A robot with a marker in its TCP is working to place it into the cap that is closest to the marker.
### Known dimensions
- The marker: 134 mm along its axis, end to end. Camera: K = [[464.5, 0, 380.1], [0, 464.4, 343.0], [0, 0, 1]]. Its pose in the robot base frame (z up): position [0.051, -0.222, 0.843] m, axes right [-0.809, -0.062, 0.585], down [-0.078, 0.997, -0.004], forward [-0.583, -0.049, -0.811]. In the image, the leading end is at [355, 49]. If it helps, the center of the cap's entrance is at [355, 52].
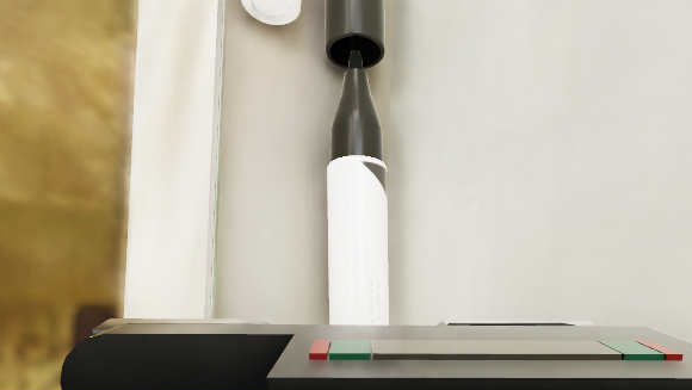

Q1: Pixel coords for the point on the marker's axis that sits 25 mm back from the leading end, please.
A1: [356, 134]

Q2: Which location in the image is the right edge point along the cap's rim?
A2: [380, 53]

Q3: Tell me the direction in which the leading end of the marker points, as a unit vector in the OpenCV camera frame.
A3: [-0.01, -1.00, 0.01]

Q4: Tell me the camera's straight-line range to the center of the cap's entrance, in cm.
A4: 16.4 cm

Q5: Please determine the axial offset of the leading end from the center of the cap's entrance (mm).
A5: 0.8 mm

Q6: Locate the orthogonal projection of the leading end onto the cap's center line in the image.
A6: [355, 55]

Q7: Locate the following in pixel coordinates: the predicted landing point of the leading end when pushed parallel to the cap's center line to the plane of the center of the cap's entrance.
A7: [355, 46]

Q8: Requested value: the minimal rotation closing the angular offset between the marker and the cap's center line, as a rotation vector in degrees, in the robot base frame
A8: [-1, 0, 1]

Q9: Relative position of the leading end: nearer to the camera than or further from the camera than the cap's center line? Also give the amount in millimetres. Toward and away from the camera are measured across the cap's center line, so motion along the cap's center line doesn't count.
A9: nearer, 2.8 mm

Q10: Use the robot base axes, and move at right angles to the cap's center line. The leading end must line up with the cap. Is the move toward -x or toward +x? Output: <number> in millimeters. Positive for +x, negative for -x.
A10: -1.5

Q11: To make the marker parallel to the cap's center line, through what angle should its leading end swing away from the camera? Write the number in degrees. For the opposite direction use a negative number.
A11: -1

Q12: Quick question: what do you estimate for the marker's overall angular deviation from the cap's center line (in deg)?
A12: 1 degree
